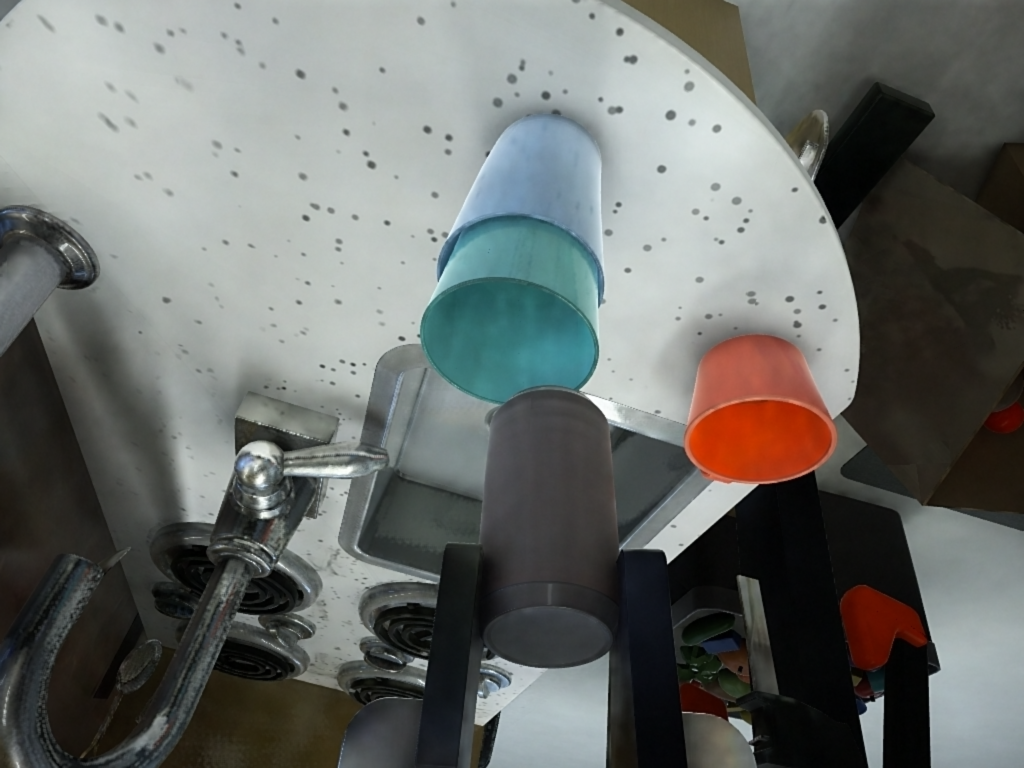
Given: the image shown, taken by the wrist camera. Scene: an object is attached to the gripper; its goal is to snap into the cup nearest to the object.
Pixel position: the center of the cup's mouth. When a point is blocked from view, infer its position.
(508, 347)
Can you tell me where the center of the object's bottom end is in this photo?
(549, 421)
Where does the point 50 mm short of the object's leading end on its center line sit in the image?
(548, 619)
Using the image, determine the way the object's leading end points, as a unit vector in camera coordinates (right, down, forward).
[0.04, -0.69, 0.73]
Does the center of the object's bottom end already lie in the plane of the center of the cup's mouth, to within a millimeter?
no
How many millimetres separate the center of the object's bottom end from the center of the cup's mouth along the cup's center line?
25.6 mm
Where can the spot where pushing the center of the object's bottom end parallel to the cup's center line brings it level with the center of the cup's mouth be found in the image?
(560, 344)
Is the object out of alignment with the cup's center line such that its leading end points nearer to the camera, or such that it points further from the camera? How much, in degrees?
further, 6.3°
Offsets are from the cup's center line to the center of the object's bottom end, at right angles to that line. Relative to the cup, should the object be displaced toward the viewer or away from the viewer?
Away from the viewer
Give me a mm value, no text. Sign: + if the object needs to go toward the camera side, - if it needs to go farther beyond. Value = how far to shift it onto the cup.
-4.8
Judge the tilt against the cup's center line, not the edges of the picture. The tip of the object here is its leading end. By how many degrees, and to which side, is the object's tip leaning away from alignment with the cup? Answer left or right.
5.5 degrees, left
